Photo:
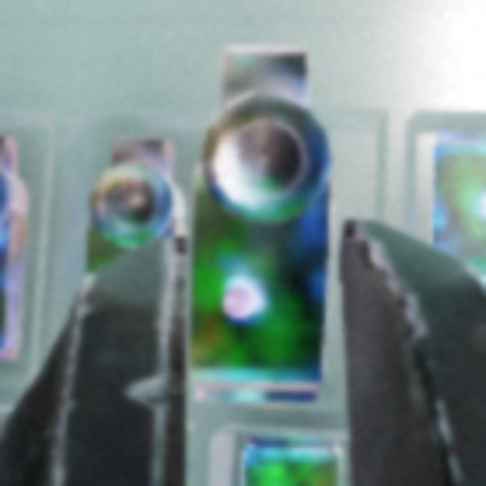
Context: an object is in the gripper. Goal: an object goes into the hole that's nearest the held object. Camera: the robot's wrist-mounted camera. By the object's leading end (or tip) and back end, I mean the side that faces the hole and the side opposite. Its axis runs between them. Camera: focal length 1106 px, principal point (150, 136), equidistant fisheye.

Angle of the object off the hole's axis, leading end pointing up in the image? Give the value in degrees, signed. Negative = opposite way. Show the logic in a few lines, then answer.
Leading end at (258, 215)
10 mm back along its center line: (265, 234)
If it were straight, that would be at (242, 199)
The difference has a component of 34.8 px down in the image
At about 11.09 px/mm, that's 34.8 / 11.09 = 3.1 mm
Its back end leans asin(3.1 / 10) = 18° that way, so its leading end points up in the image
=> 18
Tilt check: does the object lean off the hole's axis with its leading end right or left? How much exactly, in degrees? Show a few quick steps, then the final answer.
Leading end at (258, 215)
10 mm back along its center line: (265, 234)
If it were straight, that would be at (242, 199)
The difference has a component of 21.0 px right
At about 11.08 px/mm, that's 21.0 / 11.08 = 1.9 mm
Its back end leans asin(1.9 / 10) = 11° that way, so its leading end points left
=> left, 11 deg
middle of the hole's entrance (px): (302, 257)
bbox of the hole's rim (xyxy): [213, 106, 388, 414]
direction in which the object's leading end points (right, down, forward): [0.04, -0.11, 0.99]
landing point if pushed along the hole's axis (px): (301, 255)
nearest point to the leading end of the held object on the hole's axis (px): (260, 216)
